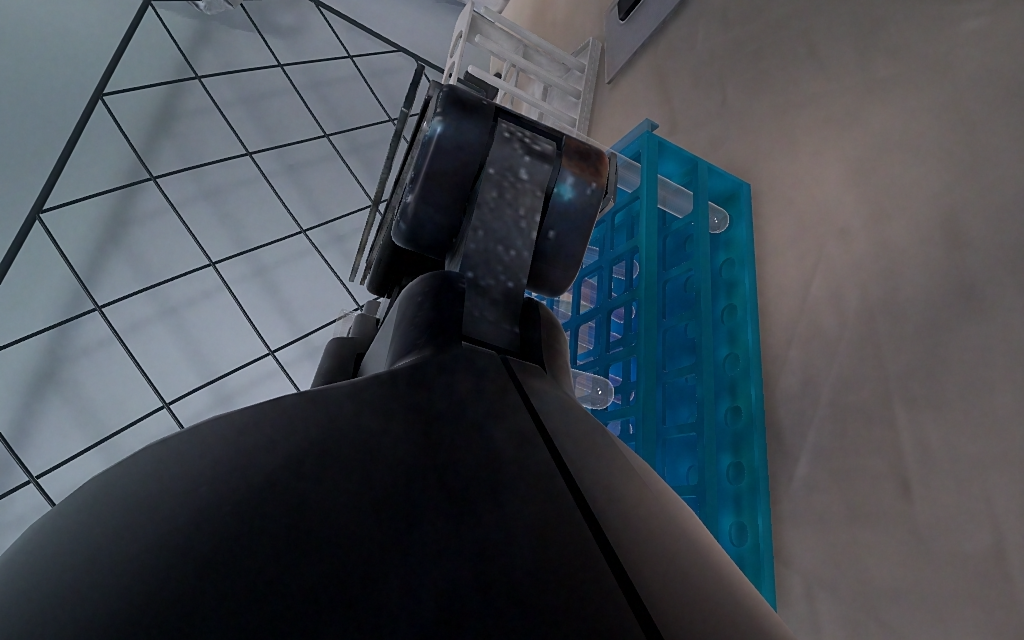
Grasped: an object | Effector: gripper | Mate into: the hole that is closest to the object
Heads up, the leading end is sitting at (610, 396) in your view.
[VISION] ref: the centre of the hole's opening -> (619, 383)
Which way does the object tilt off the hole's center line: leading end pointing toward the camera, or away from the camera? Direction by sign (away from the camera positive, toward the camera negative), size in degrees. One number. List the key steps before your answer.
If it were straight, the object would be seen about 53° from end-on
It's seen about 54° from end-on
Its rear end leans 54 - 53 = 1° away from the camera, so its leading end points toward the camera
Answer: -1
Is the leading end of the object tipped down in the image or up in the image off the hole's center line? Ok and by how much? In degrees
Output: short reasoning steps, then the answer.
Leading end at (610, 396)
50 mm back along its center line: (488, 365)
If it were straight, that would be at (490, 364)
The difference has a component of 1.7 px down in the image
At about 3.06 px/mm, that's 1.7 / 3.06 = 0.6 mm
Its rear end leans asin(0.6 / 50) = 1° that way, so its leading end points up in the image
Answer: Up, 1°
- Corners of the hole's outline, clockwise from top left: (604, 364), (636, 353), (635, 404), (602, 412)
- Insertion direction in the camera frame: [0.86, 0.27, 0.43]
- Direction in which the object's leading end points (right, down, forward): [0.87, 0.26, 0.42]
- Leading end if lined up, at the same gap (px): (614, 381)
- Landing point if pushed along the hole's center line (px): (615, 397)
